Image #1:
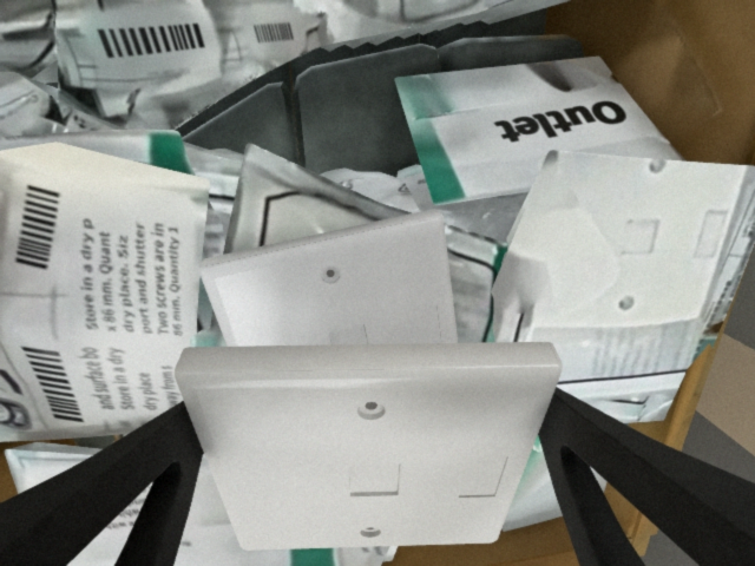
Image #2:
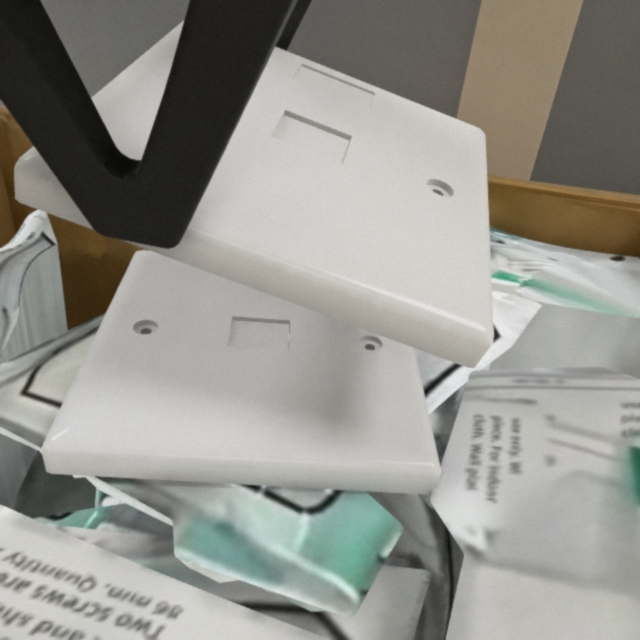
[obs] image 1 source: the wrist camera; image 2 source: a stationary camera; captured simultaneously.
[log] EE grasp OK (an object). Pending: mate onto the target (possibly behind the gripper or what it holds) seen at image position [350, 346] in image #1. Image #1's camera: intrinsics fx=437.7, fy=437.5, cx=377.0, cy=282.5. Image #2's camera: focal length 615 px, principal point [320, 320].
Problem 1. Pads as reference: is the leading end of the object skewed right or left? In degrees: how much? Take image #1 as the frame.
0°
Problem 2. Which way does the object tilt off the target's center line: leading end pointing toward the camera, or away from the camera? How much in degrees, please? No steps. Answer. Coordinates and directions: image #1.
Toward, 13°
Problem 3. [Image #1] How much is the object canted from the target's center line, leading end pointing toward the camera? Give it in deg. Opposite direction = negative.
+13
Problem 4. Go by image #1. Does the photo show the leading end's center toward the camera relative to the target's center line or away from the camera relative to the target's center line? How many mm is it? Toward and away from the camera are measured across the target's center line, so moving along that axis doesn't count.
Away, 8.2 mm
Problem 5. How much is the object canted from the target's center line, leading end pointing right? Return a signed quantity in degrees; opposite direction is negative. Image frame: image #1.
+9
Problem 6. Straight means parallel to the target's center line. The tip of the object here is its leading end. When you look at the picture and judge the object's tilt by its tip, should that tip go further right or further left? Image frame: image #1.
The tip should go further left.
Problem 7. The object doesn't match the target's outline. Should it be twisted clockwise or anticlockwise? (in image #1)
anticlockwise
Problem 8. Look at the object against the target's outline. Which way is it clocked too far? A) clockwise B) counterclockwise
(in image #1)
A
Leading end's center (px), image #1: [370, 451]
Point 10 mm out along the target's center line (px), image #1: [353, 360]
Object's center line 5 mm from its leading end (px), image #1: [370, 467]
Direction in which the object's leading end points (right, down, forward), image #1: [-0.03, -0.59, 0.80]
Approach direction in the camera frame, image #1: [-0.16, -0.38, 0.91]
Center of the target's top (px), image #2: [259, 331]
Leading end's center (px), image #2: [300, 171]
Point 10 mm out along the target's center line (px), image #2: [260, 301]
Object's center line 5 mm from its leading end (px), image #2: [307, 153]
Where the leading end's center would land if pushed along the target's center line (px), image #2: [288, 335]
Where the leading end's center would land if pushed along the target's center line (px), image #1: [352, 364]
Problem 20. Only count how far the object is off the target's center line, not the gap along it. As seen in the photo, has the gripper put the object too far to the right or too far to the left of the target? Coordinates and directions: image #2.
It has put it too far to the right.
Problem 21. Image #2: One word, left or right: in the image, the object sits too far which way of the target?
right
